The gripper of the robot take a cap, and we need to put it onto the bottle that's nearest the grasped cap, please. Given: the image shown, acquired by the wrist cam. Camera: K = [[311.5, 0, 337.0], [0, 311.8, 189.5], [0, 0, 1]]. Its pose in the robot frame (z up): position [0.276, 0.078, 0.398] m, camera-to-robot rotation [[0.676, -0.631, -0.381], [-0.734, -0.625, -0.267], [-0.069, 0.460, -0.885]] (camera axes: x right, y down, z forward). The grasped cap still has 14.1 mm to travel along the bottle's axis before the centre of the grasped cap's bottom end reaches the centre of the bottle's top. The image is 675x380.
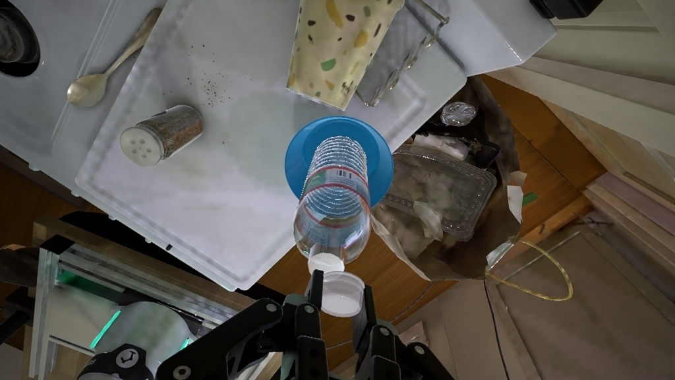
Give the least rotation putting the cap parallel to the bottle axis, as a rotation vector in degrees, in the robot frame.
[-6, 13, 0]
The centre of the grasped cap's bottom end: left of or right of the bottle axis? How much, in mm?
11.4 mm right
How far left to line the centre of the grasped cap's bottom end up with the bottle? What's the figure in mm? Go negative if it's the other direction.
11.4
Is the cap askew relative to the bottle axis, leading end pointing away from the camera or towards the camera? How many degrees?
15 degrees towards
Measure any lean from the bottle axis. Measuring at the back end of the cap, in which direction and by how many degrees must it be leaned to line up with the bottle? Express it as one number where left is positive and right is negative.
-3°
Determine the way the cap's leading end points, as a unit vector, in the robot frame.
[0.23, 0.11, -0.97]
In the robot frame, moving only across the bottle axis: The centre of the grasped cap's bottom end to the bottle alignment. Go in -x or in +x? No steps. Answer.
-x
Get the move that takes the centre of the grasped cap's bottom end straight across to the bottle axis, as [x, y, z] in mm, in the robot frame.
[-7.6, 8.5, 0.0]
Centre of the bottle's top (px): (326, 267)
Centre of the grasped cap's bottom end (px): (341, 284)
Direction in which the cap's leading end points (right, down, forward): [0.14, -0.66, 0.74]
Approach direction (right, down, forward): [0.07, -0.46, 0.89]
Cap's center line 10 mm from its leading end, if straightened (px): (341, 296)
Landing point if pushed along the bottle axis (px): (343, 268)
